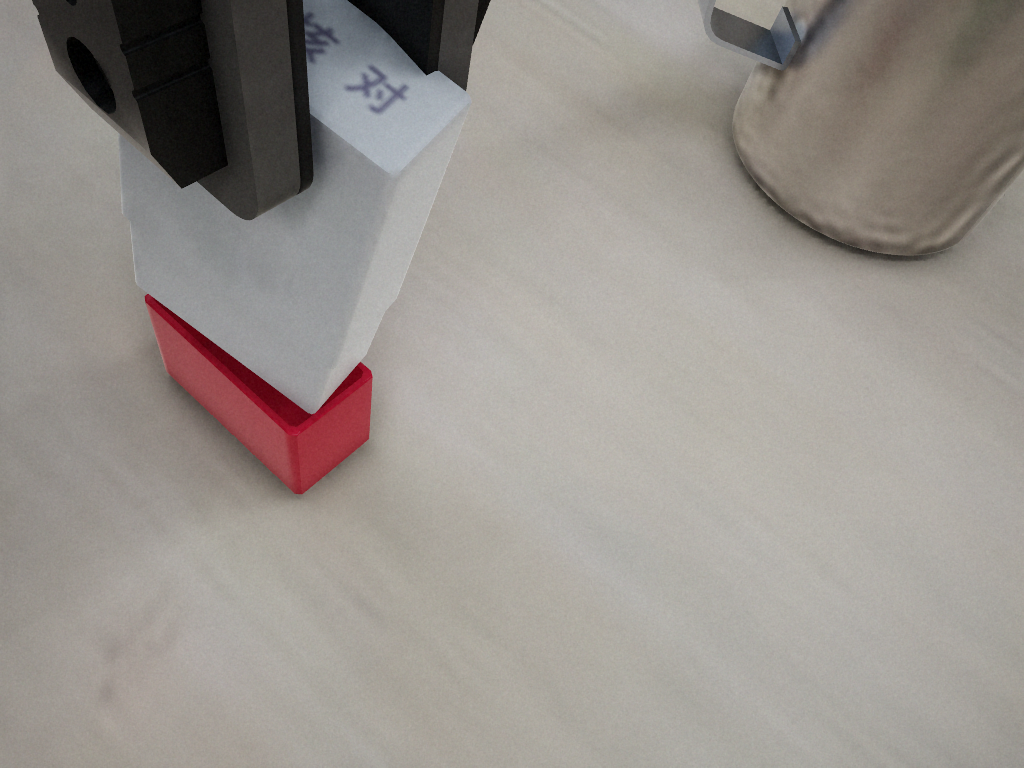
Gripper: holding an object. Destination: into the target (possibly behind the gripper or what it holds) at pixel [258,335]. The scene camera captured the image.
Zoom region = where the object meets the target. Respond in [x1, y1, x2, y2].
[40, 100, 460, 520]
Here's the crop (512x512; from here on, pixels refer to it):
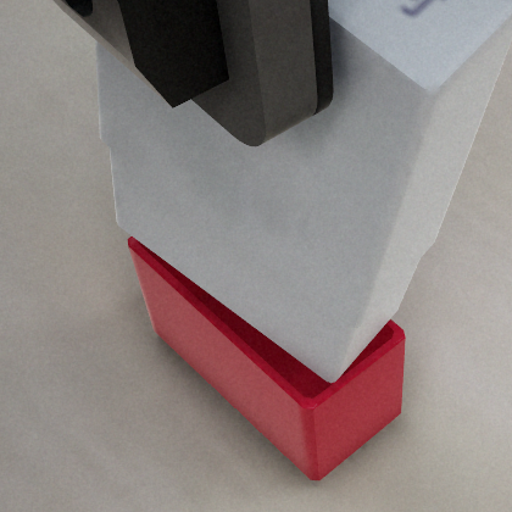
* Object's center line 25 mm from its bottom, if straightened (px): (243, 129)
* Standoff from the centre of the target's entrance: 5.2 mm
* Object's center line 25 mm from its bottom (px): (277, 163)
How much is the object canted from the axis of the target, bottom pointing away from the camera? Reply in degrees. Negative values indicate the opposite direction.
11
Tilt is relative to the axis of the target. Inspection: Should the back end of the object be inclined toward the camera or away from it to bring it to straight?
The back end should be inclined 11° away from the camera.
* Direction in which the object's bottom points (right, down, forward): [-0.33, 0.39, 0.86]
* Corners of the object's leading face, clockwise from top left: (113, 222), (194, 150), (401, 306), (332, 385)
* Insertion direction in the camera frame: [-0.16, 0.54, 0.82]
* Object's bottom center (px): (261, 265)
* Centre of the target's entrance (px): (265, 286)
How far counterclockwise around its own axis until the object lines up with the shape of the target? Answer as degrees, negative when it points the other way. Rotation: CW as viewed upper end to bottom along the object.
-11
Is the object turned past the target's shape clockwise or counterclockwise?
counterclockwise
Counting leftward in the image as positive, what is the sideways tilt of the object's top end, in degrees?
-7°
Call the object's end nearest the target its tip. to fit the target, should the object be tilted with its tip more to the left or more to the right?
right
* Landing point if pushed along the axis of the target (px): (265, 288)
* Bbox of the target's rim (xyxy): [132, 183, 399, 403]
